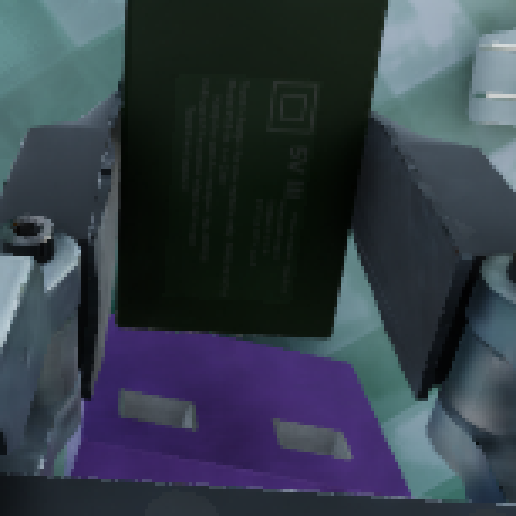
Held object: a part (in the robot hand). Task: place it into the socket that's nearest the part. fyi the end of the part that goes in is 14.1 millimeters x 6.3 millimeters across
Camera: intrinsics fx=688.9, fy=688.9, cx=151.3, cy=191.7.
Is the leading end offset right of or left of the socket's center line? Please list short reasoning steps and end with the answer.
Leading end at (207, 327), socket at (157, 409)
Gap along the axis ≈ 24.3 mm
Pushed straight in, it lands at (176, 414)
Its miss has a component of 18.8 px right
Scale that way ≈ 4.44 px/mm
Offset = 18.8 / 4.44 = 4.2 mm
Answer: right
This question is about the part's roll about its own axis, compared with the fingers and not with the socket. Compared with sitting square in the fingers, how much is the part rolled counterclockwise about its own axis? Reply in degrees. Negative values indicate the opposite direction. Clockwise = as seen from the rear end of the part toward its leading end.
1
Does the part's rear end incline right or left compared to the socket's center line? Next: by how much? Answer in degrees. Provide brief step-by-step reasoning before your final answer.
Leading end at (207, 327)
50 mm back along its center line: (227, 99)
If it were straight, that would be at (285, 109)
The difference has a component of 57.4 px left
At about 5.39 px/mm, that's 57.4 / 5.39 = 10.6 mm
Its rear end leans asin(10.6 / 50) = 12° that way, so its leading end points right
Answer: 12° left
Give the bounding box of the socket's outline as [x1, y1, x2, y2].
[123, 391, 192, 428]
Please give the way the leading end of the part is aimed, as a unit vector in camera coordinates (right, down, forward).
[-0.05, 0.93, 0.37]
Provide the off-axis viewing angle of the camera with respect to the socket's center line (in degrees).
51
